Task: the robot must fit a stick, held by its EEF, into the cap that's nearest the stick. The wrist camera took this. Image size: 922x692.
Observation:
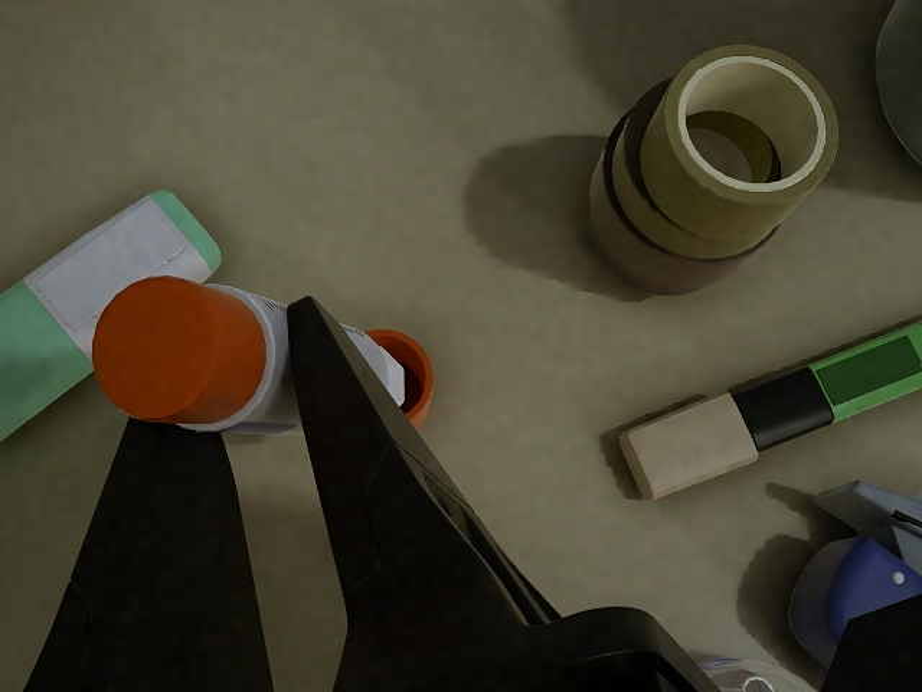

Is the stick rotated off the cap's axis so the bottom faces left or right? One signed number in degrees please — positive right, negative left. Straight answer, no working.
18

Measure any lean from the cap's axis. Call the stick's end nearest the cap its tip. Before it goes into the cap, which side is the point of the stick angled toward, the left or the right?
It's angled toward the right.

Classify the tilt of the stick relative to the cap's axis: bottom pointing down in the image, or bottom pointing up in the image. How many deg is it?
10° up

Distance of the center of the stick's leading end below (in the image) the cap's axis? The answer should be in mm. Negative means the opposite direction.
3.2

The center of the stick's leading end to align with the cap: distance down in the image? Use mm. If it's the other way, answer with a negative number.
-3.2

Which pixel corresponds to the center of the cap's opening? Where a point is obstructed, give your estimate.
[381, 378]

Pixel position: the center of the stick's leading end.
[366, 386]

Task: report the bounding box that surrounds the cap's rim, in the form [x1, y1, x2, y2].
[338, 336, 425, 420]

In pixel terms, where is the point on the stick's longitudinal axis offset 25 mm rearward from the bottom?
[318, 377]

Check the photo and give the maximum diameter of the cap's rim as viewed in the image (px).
88

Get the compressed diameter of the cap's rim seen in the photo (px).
84

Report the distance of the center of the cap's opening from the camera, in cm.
20.3 cm

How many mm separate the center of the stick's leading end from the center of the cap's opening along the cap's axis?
Hard to tell when looking along the axis: roughly 0 to 17 mm. A side view would help.

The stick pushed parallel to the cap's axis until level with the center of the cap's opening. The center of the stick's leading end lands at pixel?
[367, 393]

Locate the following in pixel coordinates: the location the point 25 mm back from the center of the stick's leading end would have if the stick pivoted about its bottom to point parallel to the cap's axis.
[363, 351]

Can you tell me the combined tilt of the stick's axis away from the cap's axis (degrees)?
21
